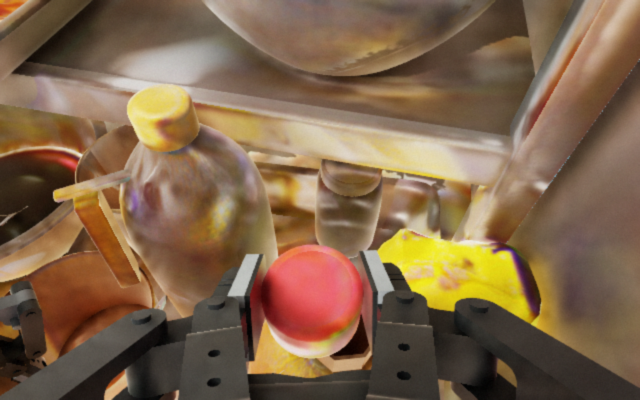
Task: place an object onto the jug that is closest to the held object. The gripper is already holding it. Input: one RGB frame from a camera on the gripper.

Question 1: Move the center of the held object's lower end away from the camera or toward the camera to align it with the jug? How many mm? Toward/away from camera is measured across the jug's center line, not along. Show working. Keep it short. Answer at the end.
Lower end at (313, 311), jug at (344, 322)
Gap along the axis ≈ 6.2 mm
Pushed straight on, it lands at (313, 317)
Its miss has a component of 2.2 px away from the camera
Scale that way ≈ 2.46 px/mm
Offset = 2.2 / 2.46 = 0.9 mm
So: toward, 0.9 mm
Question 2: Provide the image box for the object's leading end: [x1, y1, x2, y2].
[266, 269, 359, 359]
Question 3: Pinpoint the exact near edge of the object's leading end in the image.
(308, 359)
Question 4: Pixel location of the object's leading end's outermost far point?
(317, 269)
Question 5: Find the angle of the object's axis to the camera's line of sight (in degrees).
21°
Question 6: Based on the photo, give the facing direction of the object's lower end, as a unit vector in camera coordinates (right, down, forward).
[0.00, 0.59, 0.80]
